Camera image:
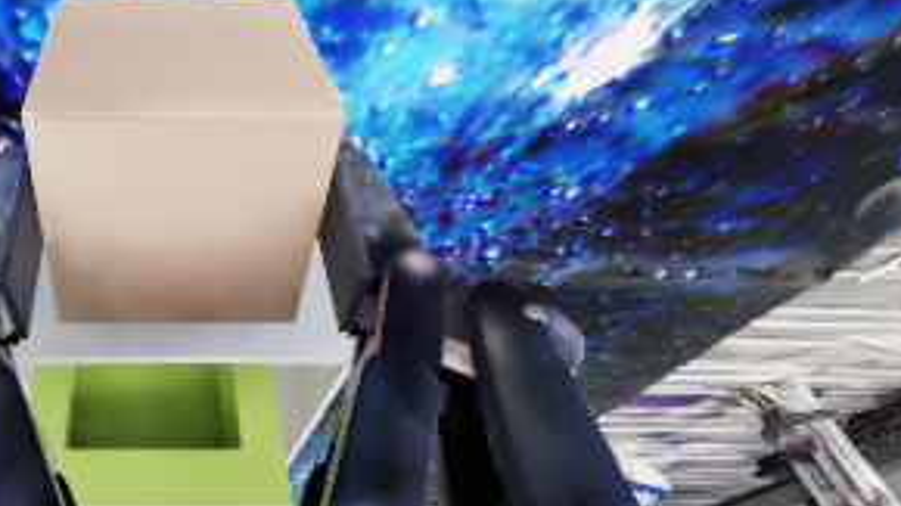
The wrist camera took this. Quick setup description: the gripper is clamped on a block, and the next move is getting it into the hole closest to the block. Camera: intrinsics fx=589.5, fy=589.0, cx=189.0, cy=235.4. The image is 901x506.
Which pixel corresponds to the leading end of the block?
(175, 241)
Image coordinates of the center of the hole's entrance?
(153, 366)
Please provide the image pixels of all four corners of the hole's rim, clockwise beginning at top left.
(77, 295), (226, 300), (242, 449), (63, 449)
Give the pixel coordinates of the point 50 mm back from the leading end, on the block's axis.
(180, 79)
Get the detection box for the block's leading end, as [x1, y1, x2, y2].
[57, 177, 296, 325]
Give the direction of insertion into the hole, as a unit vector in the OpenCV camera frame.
[-0.13, 0.65, 0.75]
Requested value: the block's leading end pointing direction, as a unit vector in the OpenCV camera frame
[-0.04, 0.74, 0.67]
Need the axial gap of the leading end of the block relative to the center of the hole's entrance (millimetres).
72.6 mm
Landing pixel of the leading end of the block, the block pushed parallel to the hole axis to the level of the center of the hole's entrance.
(153, 365)
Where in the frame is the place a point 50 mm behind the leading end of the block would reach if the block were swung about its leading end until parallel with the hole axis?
(202, 95)
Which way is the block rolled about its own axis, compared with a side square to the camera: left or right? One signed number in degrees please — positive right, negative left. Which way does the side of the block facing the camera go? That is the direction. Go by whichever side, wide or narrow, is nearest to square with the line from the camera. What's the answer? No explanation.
+2
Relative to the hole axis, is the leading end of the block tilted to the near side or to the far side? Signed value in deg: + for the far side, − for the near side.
-6
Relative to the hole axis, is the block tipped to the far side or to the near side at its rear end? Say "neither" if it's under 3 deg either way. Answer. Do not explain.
far side
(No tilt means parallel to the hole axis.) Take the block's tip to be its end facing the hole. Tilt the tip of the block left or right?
Left
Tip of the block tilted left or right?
Right
